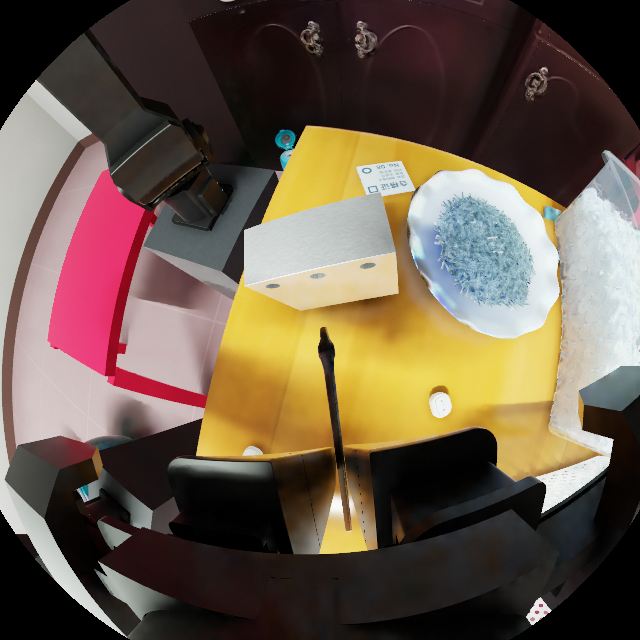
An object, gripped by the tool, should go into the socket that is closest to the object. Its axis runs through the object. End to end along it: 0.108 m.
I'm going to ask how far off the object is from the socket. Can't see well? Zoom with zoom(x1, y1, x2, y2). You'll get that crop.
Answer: zoom(240, 240, 380, 380)
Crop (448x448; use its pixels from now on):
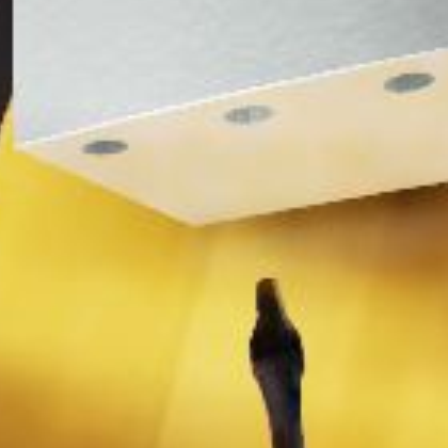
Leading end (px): (267, 282)
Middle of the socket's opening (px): (248, 115)
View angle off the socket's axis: 70 degrees
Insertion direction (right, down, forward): [-0.11, -0.98, 0.17]
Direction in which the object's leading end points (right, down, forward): [-0.11, -0.88, 0.47]
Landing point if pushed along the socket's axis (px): (247, 111)
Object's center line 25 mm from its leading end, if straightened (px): (283, 427)

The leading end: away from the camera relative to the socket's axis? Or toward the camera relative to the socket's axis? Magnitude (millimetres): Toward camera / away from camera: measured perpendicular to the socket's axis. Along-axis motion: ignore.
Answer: Toward, 2.1 mm

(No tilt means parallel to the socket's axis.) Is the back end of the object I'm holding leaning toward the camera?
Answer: Yes.

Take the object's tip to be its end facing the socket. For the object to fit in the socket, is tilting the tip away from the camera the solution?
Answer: No

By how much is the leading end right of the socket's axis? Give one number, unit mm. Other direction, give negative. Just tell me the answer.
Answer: -0.1

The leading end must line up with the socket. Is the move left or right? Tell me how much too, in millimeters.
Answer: Right, 0.1 mm
